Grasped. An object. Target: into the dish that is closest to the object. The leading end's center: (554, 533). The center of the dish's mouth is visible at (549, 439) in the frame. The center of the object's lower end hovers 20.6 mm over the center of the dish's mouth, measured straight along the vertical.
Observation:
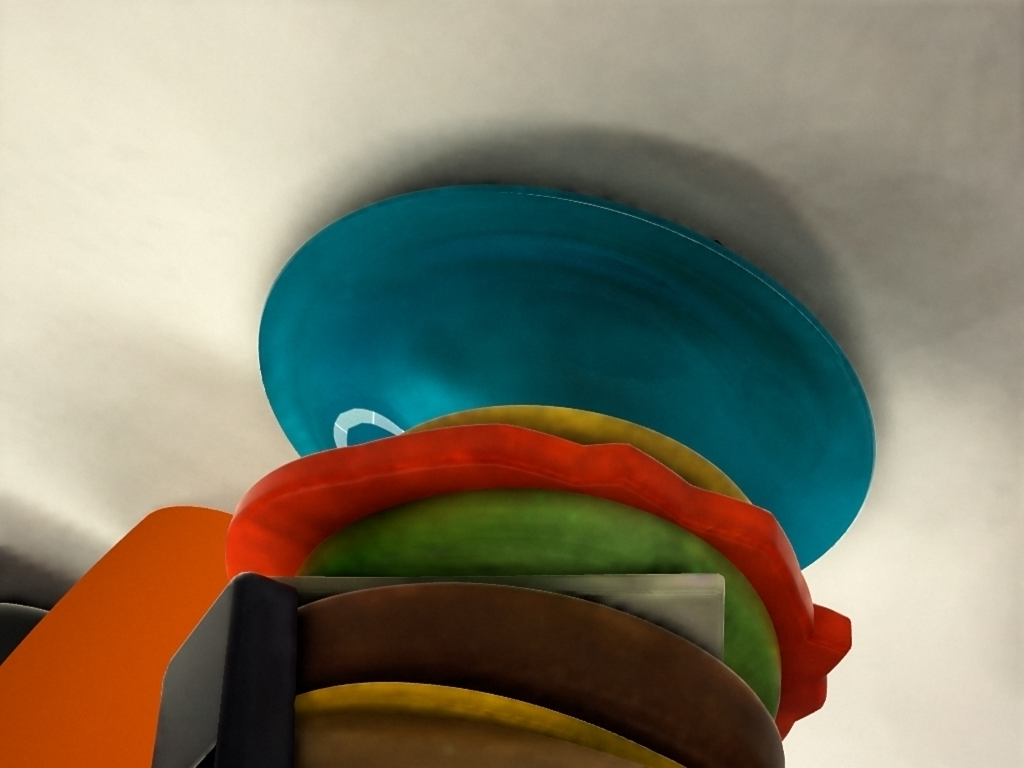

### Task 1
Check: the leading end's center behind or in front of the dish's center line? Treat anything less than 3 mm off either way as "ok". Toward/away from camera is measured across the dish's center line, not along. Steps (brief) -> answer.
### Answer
Leading end at (554, 533), dish at (549, 439)
Gap along the axis ≈ 20.6 mm
Pushed straight in, it lands at (583, 427)
Its miss has a component of 21.5 px toward the viewer
Scale that way ≈ 3.95 px/mm
Offset = 21.5 / 3.95 = 5.4 mm
Final answer: In front

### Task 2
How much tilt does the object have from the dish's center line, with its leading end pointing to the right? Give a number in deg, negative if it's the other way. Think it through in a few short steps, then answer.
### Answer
Leading end at (554, 533)
30 mm back along its center line: (521, 729)
If it were straight, that would be at (500, 725)
The difference has a component of 20.4 px to the right
At about 7.95 px/mm, that's 20.4 / 7.95 = 2.6 mm
Its back end leans asin(2.6 / 30) = 5° that way, so its leading end points to the left
Final answer: -5

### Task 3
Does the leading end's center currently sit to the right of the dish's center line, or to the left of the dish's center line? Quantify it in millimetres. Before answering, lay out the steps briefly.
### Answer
Leading end at (554, 533), dish at (549, 439)
Gap along the axis ≈ 20.6 mm
Pushed straight in, it lands at (583, 427)
Its miss has a component of 29.4 px to the right
Scale that way ≈ 6.3 px/mm
Offset = 29.4 / 6.3 = 4.7 mm
Final answer: Right, 4.7 mm

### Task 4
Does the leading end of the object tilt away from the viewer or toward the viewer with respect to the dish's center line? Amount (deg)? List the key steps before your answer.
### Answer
If it were straight, the object would be seen about 56° from end-on
It's seen about 56° from end-on
Its back end leans 56 - 56 = 0°
Final answer: 0°

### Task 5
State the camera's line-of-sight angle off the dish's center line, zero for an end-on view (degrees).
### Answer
52°

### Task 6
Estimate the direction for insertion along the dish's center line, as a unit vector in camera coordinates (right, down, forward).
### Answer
[0.25, -0.72, 0.65]

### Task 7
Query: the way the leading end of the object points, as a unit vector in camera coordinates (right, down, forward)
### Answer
[0.17, -0.73, 0.66]
